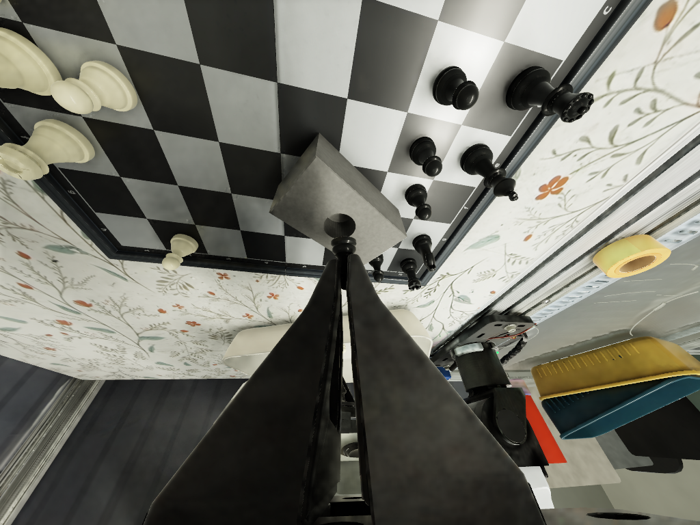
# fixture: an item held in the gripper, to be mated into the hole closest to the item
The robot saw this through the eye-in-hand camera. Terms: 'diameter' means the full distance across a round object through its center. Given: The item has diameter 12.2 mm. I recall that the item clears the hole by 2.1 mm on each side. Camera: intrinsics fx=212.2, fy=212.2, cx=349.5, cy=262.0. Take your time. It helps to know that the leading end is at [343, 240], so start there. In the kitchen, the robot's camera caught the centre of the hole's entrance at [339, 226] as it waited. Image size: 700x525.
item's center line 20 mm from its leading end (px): [345, 281]
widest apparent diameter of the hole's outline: 32 px
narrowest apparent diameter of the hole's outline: 25 px
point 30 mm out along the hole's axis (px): [340, 272]
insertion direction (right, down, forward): [-0.04, -0.75, 0.66]
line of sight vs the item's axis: 69 degrees
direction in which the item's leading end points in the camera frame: [-0.06, -0.96, 0.26]
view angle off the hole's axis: 39 degrees
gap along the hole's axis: 0.0099 m
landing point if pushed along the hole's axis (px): [343, 227]

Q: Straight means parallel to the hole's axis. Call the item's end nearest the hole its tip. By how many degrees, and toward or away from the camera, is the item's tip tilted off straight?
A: 26 degrees, toward the camera.

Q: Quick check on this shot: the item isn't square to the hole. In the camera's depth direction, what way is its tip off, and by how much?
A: Toward the camera, 26°

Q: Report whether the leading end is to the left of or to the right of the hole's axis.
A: right

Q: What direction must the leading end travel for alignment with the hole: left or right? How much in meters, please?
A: left, 0.0019 m
